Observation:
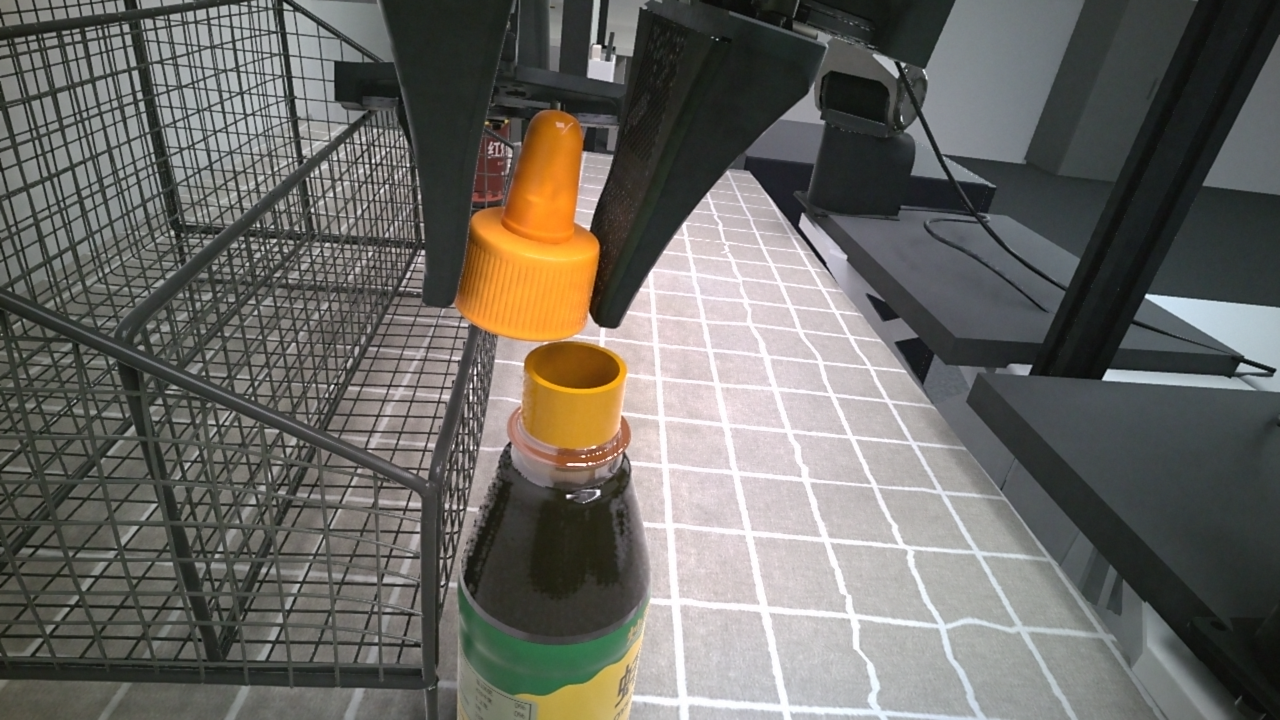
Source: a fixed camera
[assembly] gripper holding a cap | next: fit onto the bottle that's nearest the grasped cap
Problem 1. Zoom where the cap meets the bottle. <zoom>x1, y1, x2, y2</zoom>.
<zoom>290, 110, 690, 510</zoom>
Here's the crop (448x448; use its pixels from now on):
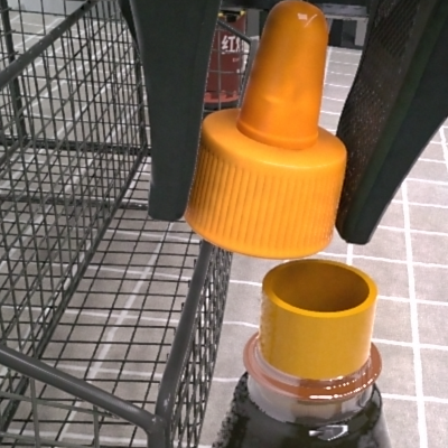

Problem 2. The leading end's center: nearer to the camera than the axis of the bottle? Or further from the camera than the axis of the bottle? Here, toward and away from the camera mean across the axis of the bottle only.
Further

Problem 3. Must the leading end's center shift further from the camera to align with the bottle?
No

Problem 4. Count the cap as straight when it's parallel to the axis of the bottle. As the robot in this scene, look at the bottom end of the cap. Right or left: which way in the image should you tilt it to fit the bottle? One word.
right

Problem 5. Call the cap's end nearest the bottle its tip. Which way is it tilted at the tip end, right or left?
left

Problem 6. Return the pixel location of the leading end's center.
(259, 222)

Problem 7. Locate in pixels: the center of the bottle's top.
(320, 286)

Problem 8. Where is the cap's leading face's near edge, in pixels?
(253, 258)

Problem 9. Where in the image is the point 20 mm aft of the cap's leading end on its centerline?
(275, 134)

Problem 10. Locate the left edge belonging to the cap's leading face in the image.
(182, 207)

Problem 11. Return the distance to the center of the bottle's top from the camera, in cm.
17.6 cm

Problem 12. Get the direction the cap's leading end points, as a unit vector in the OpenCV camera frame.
[-0.25, 0.84, 0.48]

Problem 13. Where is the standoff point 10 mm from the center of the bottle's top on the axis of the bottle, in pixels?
(324, 245)

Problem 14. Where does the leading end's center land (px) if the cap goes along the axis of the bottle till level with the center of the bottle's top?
(256, 273)

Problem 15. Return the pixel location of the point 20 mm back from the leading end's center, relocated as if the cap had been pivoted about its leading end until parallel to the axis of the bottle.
(263, 131)
